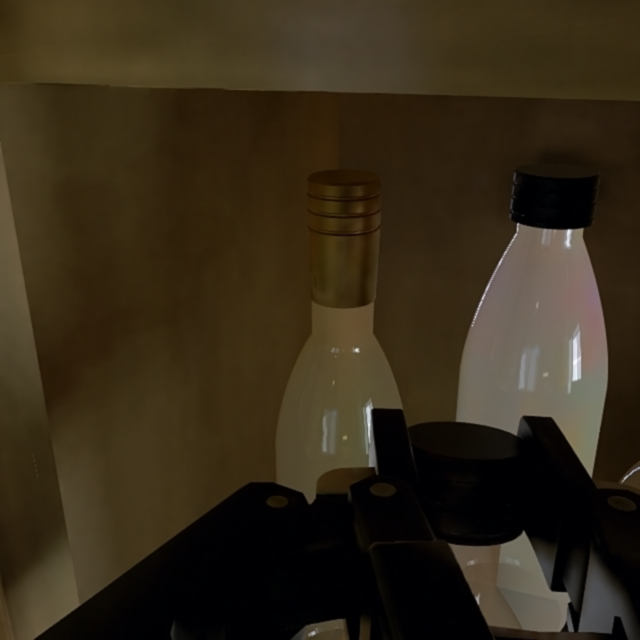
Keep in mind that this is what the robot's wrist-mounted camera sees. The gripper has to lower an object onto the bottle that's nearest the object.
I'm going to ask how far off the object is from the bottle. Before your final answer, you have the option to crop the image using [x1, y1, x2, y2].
[350, 400, 590, 640]
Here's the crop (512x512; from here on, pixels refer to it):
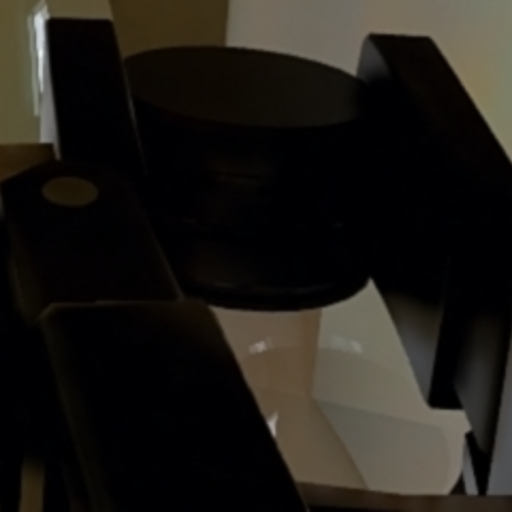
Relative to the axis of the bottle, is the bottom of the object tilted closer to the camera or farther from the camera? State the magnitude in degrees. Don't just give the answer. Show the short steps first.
If it were straight, the object would be seen about 53° from end-on
It's seen about 67° from end-on
Its rear end leans 67 - 53 = 14° farther from the camera, so its bottom points closer to the camera
So: Closer, 14°
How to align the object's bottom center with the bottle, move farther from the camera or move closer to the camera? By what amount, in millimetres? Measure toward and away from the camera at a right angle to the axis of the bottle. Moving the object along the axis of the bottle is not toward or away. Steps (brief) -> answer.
Bottom at (230, 251), bottle at (208, 273)
Gap along the axis ≈ 5.7 mm
Pushed straight on, it lands at (226, 293)
Its miss has a component of 17.1 px closer to the camera
Scale that way ≈ 5.8 px/mm
Offset = 17.1 / 5.8 = 2.9 mm
So: Farther, 2.9 mm
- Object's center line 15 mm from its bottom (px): (240, 117)
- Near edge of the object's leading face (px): (225, 310)
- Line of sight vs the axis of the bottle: 52°
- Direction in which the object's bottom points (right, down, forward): [-0.04, 0.99, 0.14]
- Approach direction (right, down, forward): [0.00, 0.92, 0.38]
